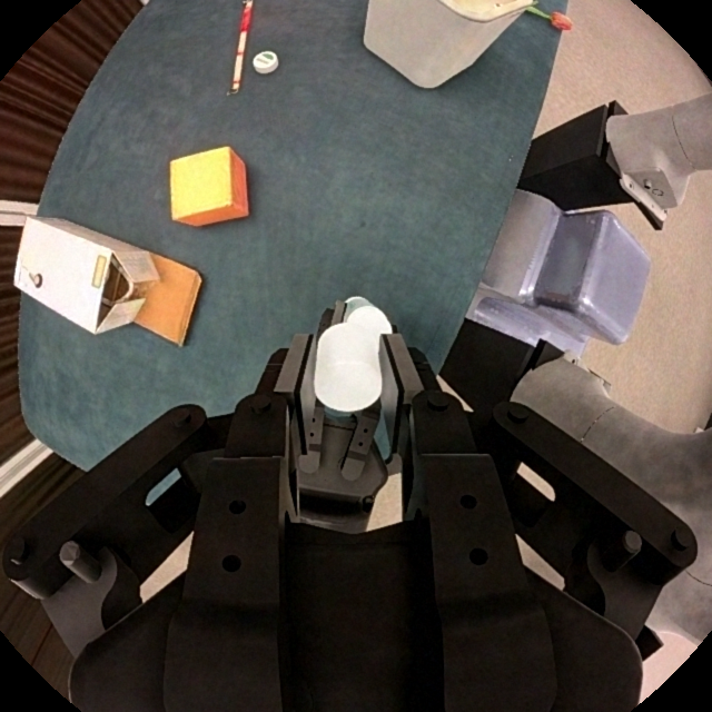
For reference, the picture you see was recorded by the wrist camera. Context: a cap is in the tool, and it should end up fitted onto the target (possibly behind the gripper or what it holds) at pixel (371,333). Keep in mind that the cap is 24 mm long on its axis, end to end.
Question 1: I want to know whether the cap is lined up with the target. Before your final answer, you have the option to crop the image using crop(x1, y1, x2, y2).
crop(260, 290, 410, 440)
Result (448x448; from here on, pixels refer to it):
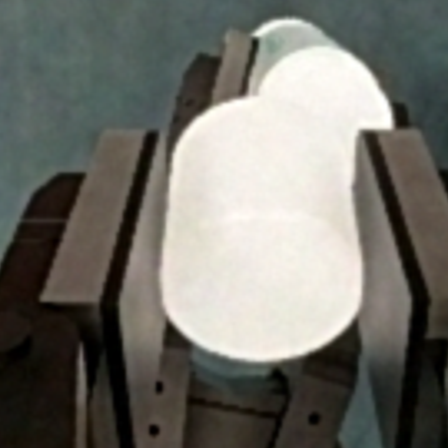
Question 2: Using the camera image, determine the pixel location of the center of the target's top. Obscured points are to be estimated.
(331,129)
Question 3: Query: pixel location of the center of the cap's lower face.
(259,171)
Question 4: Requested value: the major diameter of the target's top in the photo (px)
125 px
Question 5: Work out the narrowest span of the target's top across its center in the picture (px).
120 px
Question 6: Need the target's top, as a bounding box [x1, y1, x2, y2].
[268, 68, 392, 189]
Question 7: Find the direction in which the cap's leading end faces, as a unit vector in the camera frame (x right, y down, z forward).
[-0.03, -0.60, 0.80]
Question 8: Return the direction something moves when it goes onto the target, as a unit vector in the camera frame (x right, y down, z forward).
[-0.09, -0.27, 0.96]
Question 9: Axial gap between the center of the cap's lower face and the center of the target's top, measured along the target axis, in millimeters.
Can't tell exactly when looking along the axis: about 14 to 29 mm. A side view would settle it.
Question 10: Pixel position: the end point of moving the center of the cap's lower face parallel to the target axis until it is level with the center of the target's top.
(250,132)
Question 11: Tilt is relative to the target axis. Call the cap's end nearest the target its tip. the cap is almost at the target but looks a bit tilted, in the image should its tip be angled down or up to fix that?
its tip should be angled down.
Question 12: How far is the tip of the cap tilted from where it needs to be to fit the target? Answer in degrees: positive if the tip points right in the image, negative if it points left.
+2.7°
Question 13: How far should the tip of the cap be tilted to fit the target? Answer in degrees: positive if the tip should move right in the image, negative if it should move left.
-2.7°
